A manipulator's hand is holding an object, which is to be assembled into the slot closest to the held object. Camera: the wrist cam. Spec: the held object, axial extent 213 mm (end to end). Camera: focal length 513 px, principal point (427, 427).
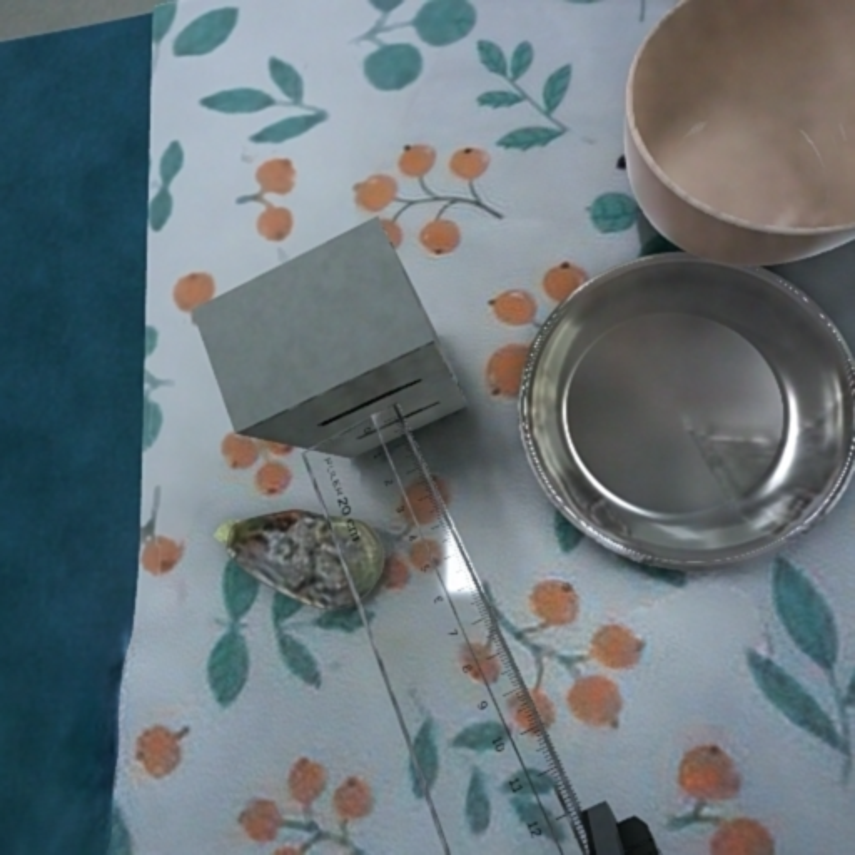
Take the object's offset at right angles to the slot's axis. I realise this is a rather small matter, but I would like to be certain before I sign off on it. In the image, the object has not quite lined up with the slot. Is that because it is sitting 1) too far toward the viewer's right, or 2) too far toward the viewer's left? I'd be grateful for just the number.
2
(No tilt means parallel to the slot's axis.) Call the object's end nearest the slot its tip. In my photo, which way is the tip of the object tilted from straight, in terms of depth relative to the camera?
Away from the camera
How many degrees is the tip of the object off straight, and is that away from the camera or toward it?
12°, away from the camera
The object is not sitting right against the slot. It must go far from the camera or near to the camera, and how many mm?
Far from the camera, by 5.0 mm.
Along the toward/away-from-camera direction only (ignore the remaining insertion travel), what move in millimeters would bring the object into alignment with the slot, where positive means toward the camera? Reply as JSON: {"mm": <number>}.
{"mm": -5.0}
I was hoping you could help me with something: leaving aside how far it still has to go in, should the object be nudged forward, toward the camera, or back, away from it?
back
